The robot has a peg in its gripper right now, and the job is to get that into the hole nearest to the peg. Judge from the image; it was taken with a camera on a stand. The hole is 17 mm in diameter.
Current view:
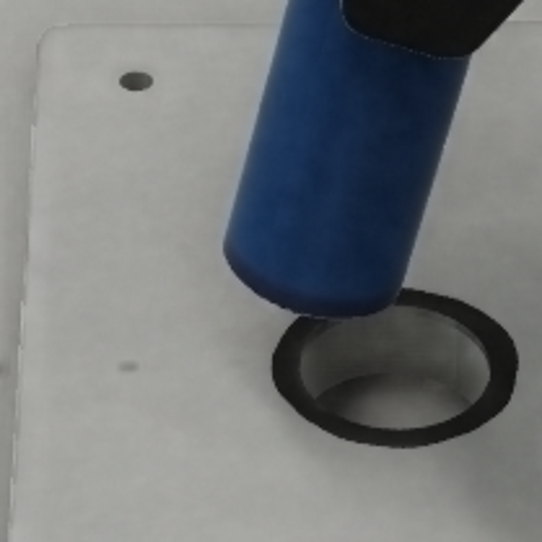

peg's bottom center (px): [311, 267]
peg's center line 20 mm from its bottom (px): [367, 74]
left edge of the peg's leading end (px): [221, 247]
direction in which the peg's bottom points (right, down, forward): [-0.25, 0.84, 0.48]
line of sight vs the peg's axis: 57 deg
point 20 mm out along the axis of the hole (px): [400, 187]
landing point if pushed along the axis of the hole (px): [309, 381]
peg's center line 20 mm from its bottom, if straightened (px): [314, 78]

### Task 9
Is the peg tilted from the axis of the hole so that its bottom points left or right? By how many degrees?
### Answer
left, 13 deg

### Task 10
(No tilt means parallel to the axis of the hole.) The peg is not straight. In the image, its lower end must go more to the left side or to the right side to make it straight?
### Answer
right

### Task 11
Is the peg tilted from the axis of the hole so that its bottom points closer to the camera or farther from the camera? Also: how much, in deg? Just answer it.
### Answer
closer, 5 deg

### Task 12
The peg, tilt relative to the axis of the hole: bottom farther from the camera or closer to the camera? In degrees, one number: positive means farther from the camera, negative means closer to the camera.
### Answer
-5

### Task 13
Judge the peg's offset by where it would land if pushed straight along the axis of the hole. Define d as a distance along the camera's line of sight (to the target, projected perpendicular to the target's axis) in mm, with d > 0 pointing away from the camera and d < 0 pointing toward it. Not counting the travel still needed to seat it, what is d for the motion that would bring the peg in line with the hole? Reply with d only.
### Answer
2.5
